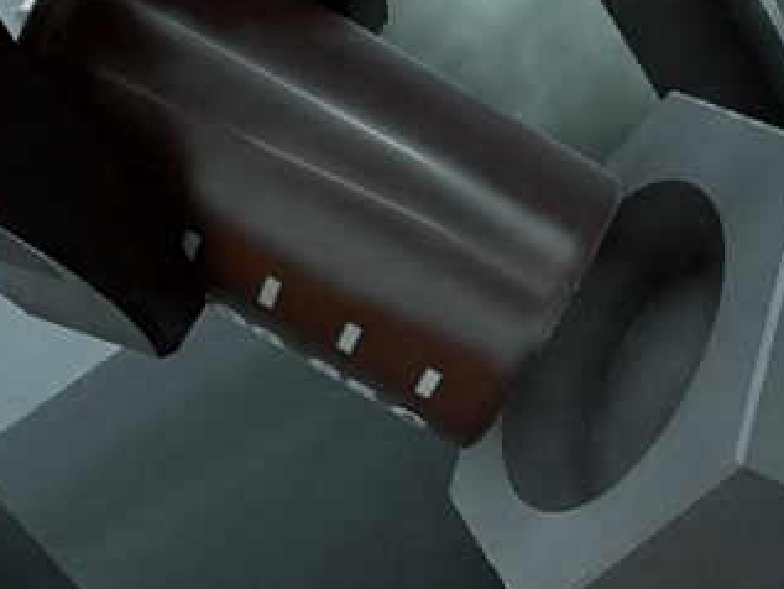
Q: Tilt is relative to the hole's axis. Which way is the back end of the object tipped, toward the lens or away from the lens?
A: Away from the lens
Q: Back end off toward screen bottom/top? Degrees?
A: Toward screen top, 5°
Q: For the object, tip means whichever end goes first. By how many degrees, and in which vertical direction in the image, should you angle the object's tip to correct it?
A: 5° up
